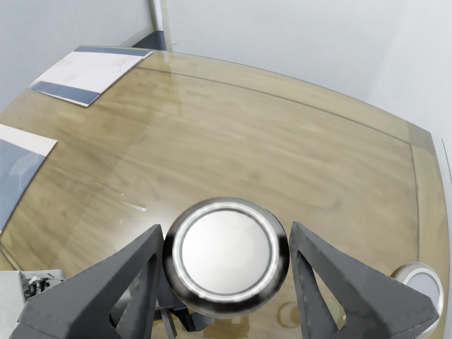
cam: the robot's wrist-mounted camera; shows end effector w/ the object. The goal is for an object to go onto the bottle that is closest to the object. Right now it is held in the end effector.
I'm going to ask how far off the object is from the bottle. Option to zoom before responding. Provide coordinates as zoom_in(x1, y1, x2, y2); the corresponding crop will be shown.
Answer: zoom_in(150, 139, 350, 339)
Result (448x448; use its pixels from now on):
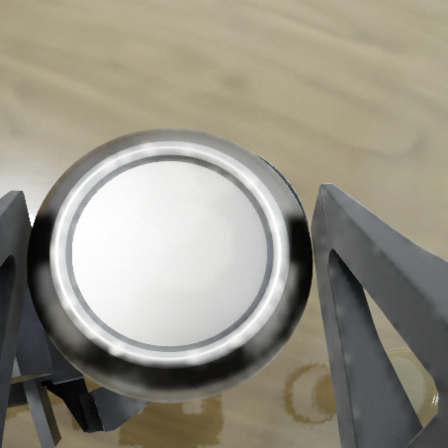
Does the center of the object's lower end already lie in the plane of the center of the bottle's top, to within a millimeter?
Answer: no
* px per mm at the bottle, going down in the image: 3.3
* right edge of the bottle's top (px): (310, 229)
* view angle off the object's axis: 13 degrees
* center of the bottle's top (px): (207, 233)
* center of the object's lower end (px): (169, 262)
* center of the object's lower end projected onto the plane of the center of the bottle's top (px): (169, 284)
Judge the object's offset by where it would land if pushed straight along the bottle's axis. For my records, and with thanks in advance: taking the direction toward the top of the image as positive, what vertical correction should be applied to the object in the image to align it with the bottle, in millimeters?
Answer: +14.9 mm
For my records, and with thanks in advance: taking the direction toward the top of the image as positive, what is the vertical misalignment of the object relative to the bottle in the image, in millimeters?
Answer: -14.9 mm
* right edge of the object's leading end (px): (308, 258)
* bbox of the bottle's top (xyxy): [103, 141, 309, 336]
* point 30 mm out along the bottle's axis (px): (216, 196)
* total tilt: 1 degree
